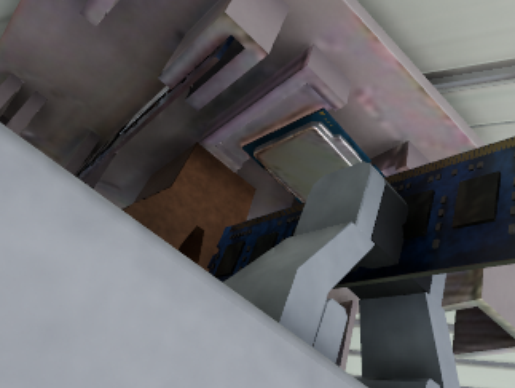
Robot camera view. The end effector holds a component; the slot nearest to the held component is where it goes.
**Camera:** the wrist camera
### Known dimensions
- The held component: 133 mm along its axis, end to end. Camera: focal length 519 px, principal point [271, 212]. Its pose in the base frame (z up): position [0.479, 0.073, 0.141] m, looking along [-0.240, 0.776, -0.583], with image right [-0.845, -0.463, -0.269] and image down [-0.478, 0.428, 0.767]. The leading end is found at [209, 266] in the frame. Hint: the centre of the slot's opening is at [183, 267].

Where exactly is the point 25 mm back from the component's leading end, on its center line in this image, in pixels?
[260, 254]
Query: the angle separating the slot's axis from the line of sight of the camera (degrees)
34.5
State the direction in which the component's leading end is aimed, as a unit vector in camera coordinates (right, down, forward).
[-0.66, 0.21, 0.72]
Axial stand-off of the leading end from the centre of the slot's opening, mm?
19.5 mm
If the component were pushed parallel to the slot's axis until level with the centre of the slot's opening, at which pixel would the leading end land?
[177, 279]
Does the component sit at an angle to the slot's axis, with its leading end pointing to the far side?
Yes
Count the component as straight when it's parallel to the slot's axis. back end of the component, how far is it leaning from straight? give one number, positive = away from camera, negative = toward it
-1.6°
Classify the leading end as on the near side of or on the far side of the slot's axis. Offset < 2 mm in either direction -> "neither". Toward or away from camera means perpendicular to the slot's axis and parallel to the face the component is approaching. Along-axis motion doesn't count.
Near side
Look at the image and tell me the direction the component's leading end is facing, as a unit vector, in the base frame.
[0.29, 0.95, -0.08]
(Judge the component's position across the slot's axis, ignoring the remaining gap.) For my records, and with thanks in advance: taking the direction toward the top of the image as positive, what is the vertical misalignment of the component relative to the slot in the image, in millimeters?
-3.0 mm
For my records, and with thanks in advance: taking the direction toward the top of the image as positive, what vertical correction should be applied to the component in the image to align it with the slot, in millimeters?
+3.0 mm
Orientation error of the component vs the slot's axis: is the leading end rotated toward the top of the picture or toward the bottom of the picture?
Up
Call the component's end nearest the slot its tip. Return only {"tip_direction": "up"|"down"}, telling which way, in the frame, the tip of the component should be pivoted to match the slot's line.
{"tip_direction": "down"}
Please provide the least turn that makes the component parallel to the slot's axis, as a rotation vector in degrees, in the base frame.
[4, -1, 3]
